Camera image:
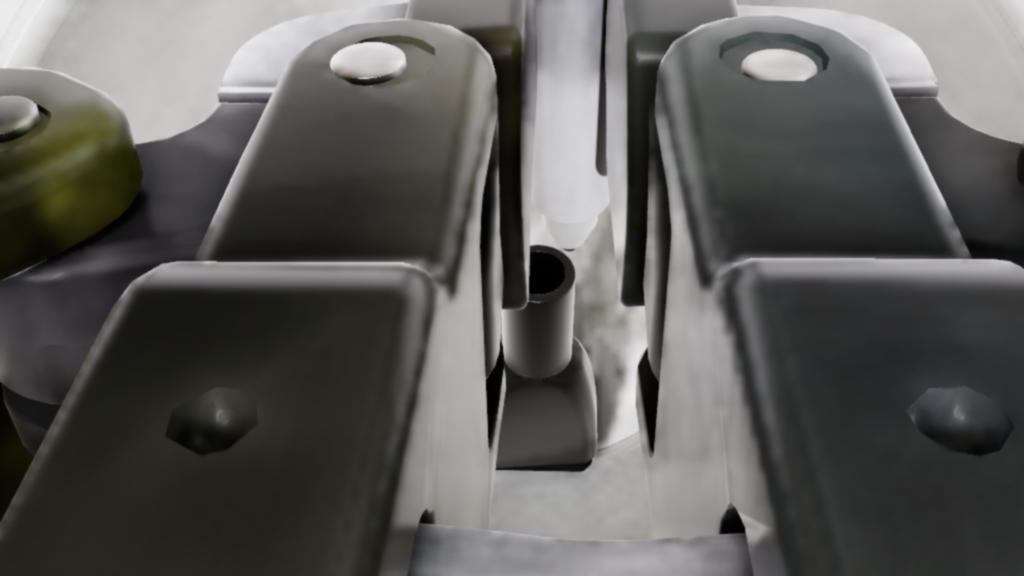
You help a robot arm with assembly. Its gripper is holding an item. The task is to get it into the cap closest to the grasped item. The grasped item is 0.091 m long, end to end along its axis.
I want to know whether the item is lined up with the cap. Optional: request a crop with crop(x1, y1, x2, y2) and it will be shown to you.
crop(330, 0, 730, 400)
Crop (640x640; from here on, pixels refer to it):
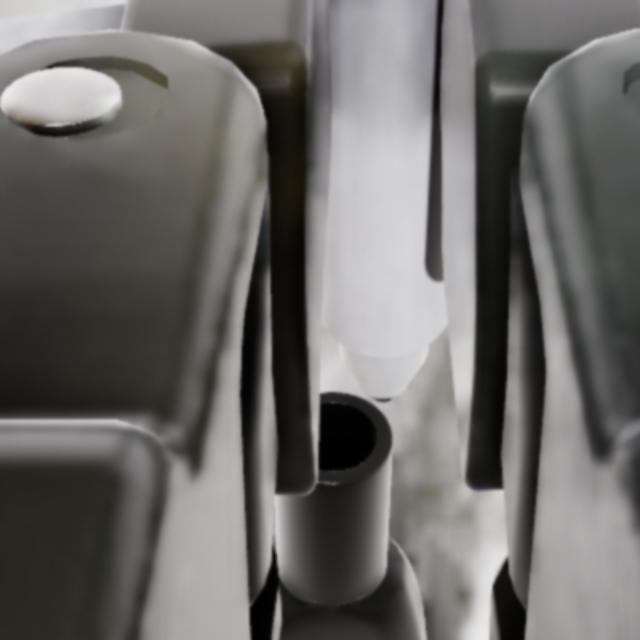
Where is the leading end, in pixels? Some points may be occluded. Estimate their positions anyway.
(382, 400)
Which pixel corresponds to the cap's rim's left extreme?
(288, 434)
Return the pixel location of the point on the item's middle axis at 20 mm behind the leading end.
(385, 267)
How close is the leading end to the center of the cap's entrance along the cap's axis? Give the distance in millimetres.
8.4 mm
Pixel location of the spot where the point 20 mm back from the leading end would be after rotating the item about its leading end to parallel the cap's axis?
(390, 220)
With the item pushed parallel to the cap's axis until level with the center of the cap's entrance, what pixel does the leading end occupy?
(380, 465)
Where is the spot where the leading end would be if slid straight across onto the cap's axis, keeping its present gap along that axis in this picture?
(333, 371)
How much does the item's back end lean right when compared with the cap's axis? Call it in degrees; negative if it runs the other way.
-1
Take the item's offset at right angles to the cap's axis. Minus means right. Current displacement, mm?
-4.0 mm
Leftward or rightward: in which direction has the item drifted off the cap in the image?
Rightward
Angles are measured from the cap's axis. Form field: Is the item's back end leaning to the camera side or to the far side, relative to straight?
The back end leans 12° to the camera side.
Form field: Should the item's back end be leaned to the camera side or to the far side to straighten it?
The back end should be leaned 12° to the far side.
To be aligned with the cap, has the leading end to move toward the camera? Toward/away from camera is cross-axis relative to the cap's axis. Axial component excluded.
No
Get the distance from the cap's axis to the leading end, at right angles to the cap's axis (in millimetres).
5.0
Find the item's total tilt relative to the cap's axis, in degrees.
12
